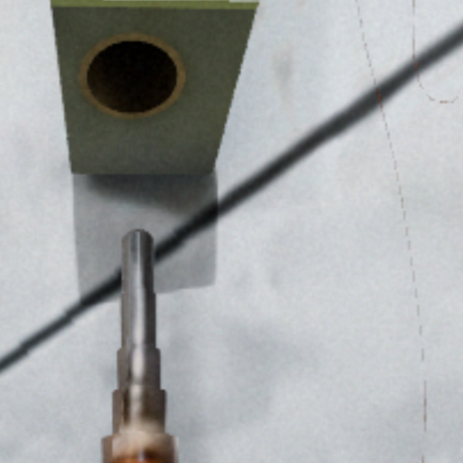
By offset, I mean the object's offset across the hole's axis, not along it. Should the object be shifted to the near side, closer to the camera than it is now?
Yes
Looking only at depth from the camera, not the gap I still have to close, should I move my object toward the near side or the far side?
Toward the near side.
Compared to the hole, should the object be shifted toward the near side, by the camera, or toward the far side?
Toward the near side, 6.7 mm.
